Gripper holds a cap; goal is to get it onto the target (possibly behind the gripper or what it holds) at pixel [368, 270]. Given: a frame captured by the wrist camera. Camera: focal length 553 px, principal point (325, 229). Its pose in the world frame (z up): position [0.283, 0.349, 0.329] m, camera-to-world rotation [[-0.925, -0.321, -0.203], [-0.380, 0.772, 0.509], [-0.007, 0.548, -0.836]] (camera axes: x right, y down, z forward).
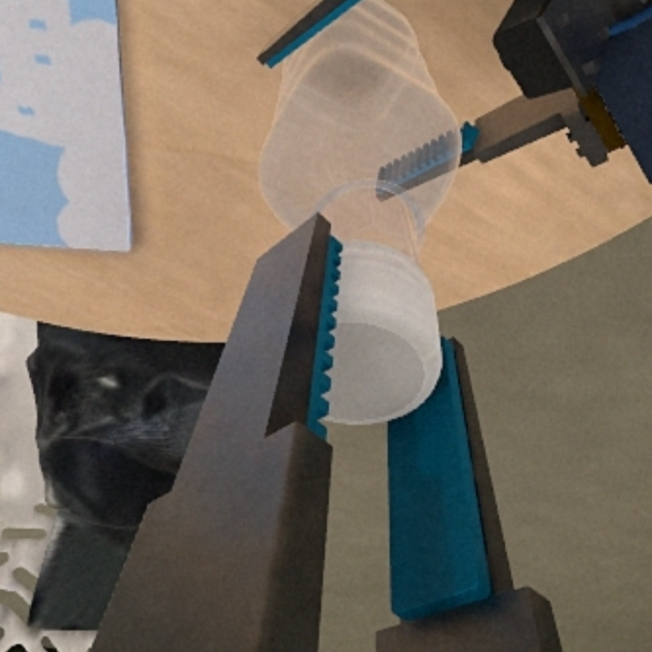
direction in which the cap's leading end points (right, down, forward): [0.07, -0.56, 0.83]
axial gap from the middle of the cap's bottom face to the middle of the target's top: 18.4 mm
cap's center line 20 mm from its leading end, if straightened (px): (359, 366)
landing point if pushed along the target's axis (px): (352, 247)
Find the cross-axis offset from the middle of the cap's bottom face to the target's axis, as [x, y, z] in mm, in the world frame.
[-6.6, 5.2, 0.0]
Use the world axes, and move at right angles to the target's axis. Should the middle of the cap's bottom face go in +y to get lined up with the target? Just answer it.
yes
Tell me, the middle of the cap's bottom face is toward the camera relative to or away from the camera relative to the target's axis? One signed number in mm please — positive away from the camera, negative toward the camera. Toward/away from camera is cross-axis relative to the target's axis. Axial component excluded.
-7.7
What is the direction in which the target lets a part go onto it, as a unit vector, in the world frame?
[0.00, 0.00, -1.00]
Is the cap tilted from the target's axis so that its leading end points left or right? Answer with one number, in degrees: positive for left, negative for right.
-3.9
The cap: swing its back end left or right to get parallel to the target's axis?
right
